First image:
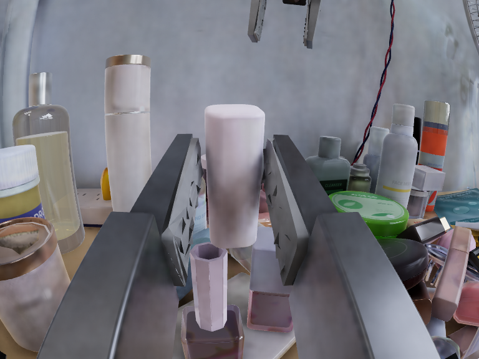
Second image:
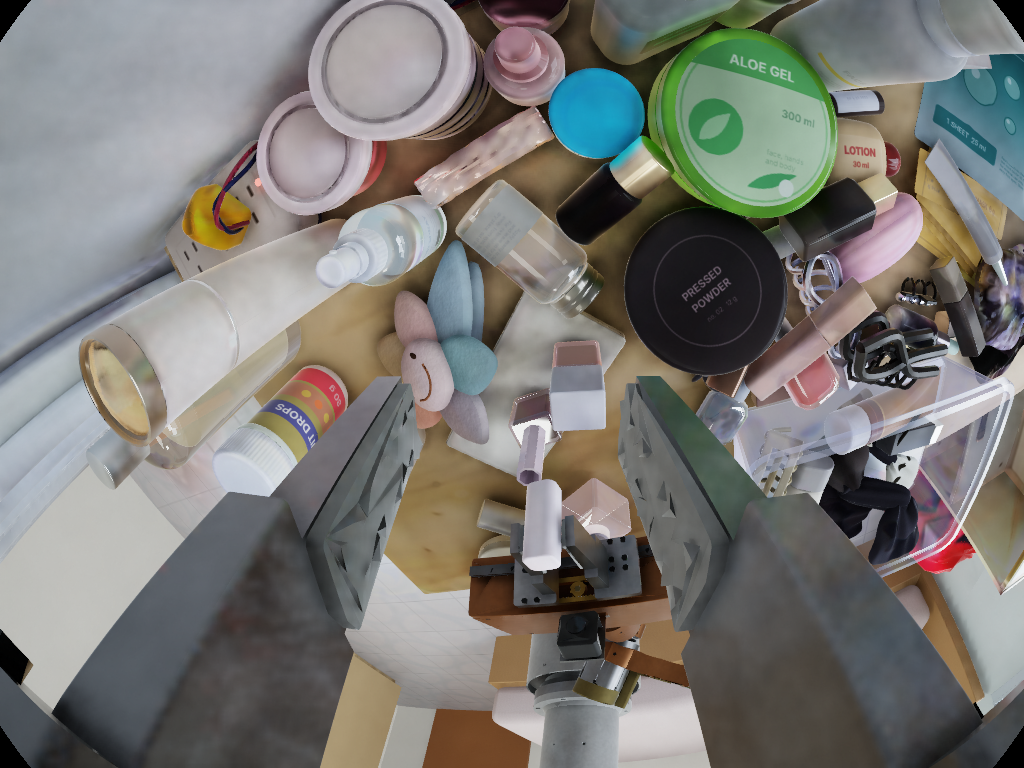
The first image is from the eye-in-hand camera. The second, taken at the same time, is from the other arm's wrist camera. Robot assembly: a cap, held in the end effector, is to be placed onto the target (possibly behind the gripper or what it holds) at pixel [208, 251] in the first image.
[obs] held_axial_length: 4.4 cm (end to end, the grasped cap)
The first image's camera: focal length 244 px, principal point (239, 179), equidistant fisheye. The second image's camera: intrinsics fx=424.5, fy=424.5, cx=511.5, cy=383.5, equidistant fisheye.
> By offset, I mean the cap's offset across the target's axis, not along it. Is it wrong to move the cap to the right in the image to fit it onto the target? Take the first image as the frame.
Yes
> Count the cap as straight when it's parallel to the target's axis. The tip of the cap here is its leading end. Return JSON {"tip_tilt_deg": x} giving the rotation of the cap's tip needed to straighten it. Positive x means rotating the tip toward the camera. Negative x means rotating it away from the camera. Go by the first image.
{"tip_tilt_deg": 11}
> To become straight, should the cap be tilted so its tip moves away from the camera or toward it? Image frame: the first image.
It should be tilted so its tip moves toward the camera.
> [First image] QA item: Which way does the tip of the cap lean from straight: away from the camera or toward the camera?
The tip leans 11° away from the camera.
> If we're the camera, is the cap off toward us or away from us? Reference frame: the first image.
toward us
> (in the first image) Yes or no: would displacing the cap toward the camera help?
No
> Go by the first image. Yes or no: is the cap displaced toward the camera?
Yes
